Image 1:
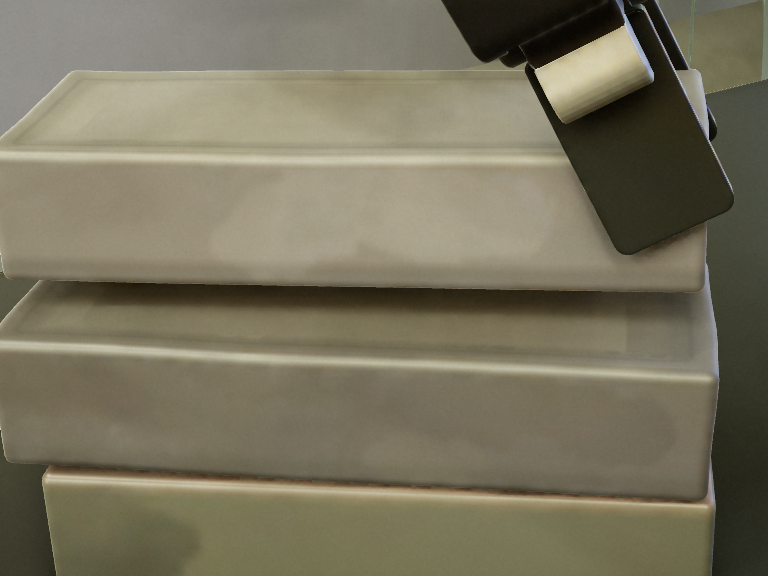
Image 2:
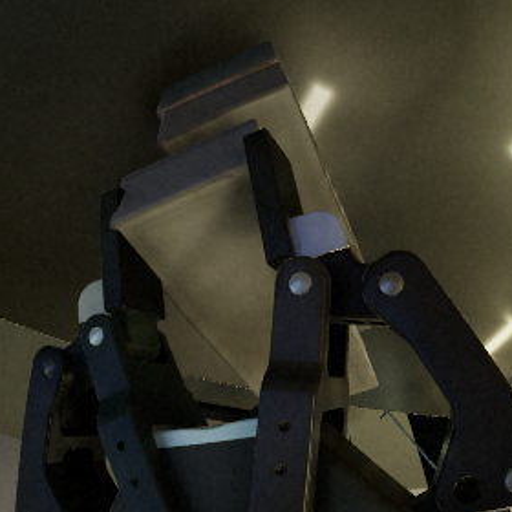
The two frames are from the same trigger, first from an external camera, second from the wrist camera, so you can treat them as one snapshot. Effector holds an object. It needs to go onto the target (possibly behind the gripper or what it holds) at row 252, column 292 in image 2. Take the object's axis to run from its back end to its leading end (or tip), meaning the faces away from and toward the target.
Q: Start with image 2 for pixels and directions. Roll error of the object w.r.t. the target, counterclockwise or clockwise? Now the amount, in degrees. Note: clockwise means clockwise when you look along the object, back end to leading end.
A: counterclockwise, 0.8°
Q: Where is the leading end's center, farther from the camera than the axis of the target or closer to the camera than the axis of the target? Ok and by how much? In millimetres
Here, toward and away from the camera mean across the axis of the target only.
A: farther, 3.9 mm
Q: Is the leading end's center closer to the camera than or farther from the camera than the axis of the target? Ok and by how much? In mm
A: farther, 3.9 mm
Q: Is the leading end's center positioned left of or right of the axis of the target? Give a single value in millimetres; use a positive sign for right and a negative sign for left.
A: -12.3
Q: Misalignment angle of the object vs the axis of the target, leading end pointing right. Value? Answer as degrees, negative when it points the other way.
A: -0.9
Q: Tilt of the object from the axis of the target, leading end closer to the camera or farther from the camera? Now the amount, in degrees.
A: closer, 0.3°
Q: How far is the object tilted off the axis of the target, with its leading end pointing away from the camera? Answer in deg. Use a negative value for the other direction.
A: -0.3
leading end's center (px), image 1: [362, 235]
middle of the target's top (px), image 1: [357, 299]
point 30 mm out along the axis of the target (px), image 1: [349, 149]
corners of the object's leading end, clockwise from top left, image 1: [82, 185], [695, 189], [704, 296], [2, 284]
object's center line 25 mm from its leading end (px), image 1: [355, 113]
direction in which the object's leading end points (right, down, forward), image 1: [0.05, 0.90, 0.44]
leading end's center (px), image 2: [265, 277]
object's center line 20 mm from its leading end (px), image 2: [271, 316]
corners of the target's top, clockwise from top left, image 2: [154, 142], [292, 82], [385, 323], [291, 356]
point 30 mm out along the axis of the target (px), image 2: [304, 308]
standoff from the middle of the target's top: 7.5 mm
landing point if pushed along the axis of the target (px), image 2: [263, 264]
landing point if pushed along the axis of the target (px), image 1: [364, 270]
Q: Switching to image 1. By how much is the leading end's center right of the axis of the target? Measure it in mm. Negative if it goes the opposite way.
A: 1.7
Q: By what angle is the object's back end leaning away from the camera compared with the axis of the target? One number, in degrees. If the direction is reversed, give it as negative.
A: -0.7
